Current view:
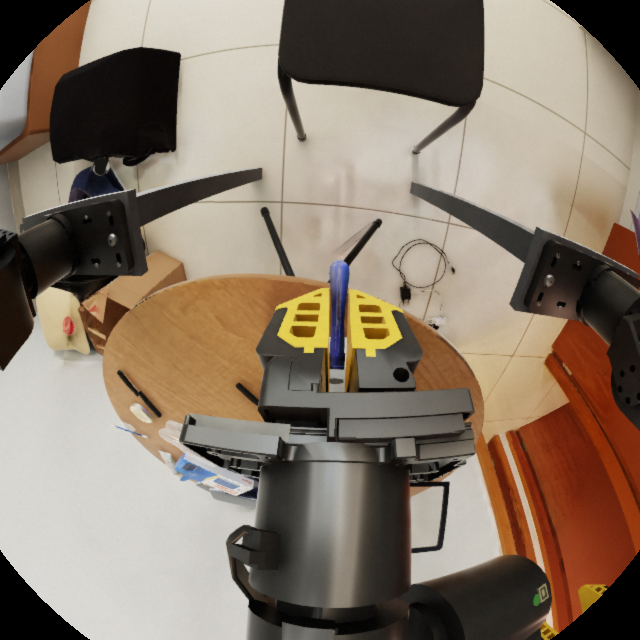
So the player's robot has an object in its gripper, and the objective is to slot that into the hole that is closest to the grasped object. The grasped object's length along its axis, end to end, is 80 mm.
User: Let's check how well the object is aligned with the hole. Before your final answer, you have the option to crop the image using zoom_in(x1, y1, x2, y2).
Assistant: zoom_in(300, 300, 400, 400)
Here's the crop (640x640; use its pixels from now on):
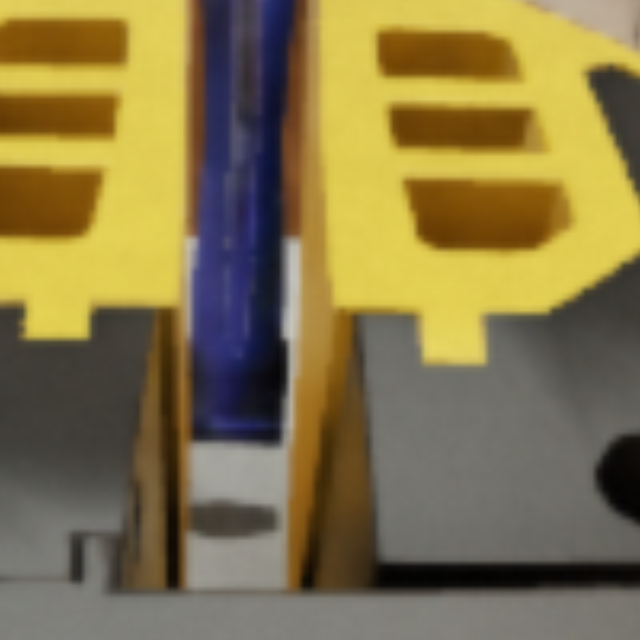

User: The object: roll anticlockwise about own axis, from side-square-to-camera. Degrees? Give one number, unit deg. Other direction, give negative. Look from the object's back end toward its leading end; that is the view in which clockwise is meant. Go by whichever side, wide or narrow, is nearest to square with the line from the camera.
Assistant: -0.2
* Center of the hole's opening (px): [224, 520]
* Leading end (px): [233, 435]
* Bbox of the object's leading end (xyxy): [180, 424, 284, 447]
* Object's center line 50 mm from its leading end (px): [247, 54]
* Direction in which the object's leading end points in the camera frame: [0.01, 0.81, 0.58]
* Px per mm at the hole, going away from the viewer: 6.2
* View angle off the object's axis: 44.2 deg
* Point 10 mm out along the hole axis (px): [227, 458]
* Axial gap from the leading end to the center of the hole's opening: 13.5 mm
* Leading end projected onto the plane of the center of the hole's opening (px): [228, 520]
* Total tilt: 2.3 deg
